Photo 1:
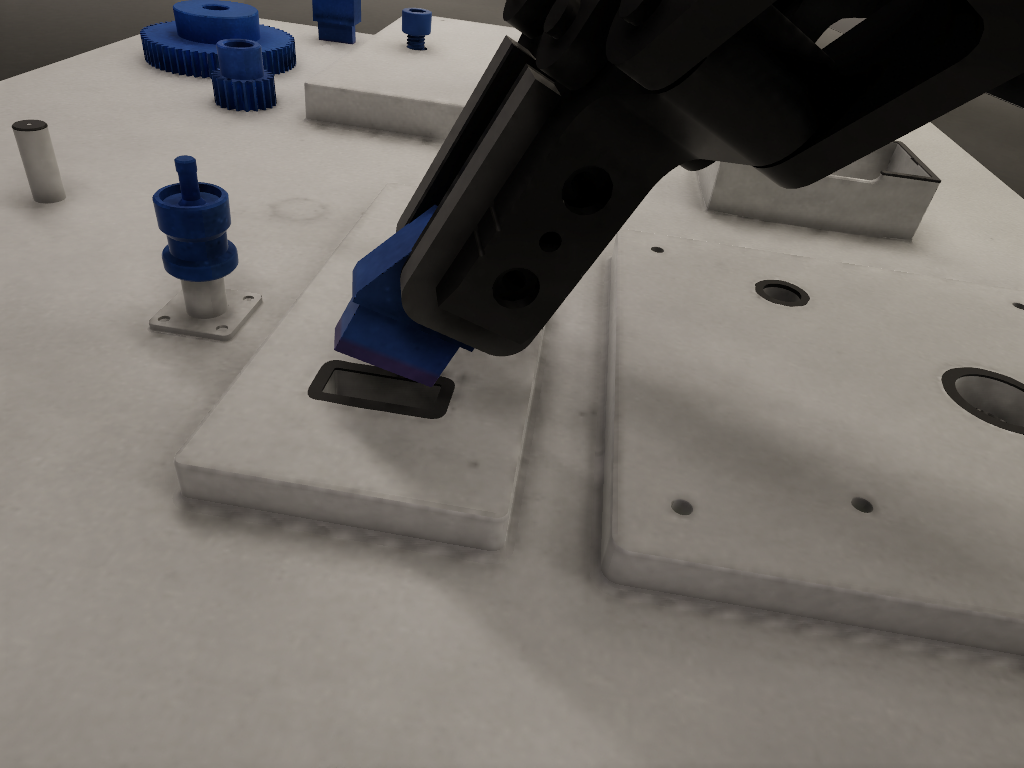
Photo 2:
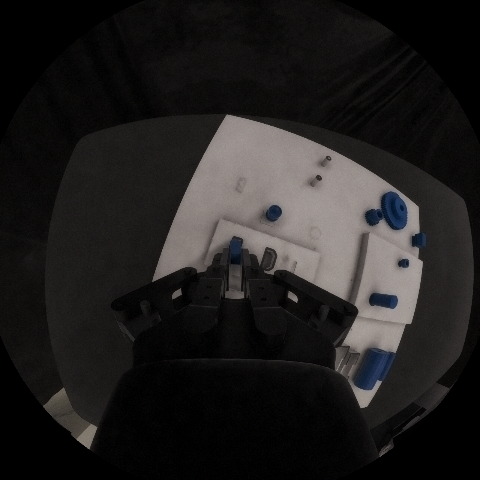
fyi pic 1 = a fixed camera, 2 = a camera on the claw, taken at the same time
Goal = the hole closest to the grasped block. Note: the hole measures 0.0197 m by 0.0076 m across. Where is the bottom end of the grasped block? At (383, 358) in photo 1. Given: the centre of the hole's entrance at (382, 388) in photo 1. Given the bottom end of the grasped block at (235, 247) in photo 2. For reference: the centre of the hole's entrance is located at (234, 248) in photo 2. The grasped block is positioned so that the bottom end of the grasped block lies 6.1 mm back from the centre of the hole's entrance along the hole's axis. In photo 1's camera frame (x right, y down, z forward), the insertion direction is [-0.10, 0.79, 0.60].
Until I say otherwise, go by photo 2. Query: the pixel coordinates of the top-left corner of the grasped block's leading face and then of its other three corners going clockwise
(231, 239), (238, 239), (238, 256), (231, 256)

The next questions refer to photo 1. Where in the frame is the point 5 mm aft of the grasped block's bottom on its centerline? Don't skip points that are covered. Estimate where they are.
(397, 336)

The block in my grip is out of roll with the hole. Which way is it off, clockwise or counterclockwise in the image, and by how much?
Counterclockwise, by 18°.

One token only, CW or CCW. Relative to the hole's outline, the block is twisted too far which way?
CCW

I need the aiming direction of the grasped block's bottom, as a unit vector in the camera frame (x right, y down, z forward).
[-0.54, 0.72, 0.44]

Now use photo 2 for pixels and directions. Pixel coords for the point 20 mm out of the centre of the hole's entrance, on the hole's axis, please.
(235, 245)

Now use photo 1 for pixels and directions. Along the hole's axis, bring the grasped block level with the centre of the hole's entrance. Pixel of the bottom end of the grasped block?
(383, 387)

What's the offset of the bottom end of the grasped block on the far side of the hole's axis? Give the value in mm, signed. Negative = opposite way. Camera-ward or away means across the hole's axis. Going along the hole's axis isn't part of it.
0.3

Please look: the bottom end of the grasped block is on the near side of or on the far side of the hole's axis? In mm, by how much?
0.3 mm to the far side

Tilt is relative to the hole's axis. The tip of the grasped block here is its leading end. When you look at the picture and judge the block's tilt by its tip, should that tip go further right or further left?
The tip should go further right.

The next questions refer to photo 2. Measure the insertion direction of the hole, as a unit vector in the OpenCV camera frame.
[-0.04, 0.16, 0.99]

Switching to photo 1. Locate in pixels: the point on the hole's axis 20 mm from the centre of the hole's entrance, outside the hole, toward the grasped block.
(381, 287)

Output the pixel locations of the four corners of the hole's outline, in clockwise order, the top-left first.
(334, 366), (442, 384), (433, 410), (320, 392)

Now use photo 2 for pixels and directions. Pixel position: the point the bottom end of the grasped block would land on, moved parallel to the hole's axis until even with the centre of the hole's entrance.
(235, 248)

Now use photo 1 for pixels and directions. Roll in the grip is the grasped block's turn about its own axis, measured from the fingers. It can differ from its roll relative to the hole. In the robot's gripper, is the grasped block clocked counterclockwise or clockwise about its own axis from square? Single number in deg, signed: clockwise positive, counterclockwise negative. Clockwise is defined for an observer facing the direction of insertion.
-1
